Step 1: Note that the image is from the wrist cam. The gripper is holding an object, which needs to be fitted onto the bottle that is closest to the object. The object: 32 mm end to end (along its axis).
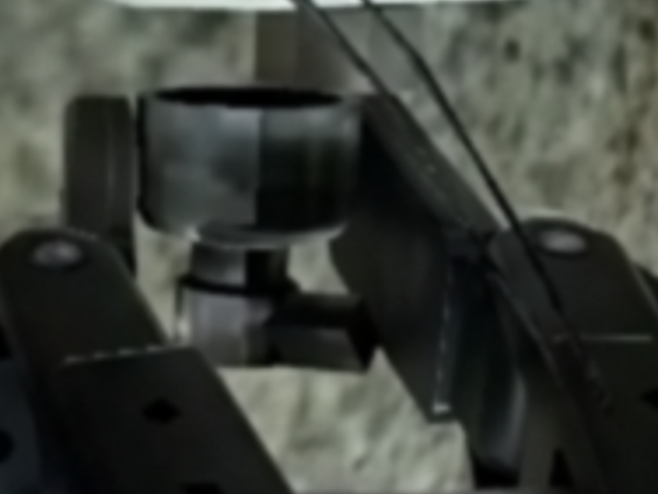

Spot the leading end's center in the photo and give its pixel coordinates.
x=247, y=92
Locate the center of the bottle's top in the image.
x=339, y=81
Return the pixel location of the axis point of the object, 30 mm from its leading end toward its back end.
x=233, y=348
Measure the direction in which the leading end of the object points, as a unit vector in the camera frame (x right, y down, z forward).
[0.04, -0.99, -0.13]
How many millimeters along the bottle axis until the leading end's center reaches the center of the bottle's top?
1 mm
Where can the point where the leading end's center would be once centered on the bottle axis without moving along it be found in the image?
x=339, y=92
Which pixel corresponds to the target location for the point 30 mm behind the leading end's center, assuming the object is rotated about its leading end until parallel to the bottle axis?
x=238, y=348
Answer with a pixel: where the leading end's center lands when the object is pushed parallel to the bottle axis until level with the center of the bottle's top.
x=248, y=80
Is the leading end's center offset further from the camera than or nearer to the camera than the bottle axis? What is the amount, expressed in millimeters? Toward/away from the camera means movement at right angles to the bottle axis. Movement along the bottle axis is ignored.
Can't tell exactly from this view: probably between 11 mm nearer and 3 mm further. I'd look again from closer, or from another side.
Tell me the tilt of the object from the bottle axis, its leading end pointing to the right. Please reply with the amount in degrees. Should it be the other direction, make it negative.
+1
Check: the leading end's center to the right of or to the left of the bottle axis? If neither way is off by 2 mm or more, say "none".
Left
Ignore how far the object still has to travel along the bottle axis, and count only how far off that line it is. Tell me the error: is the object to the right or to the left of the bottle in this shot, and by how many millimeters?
To the left, 10 millimeters
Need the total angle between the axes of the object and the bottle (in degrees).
1°
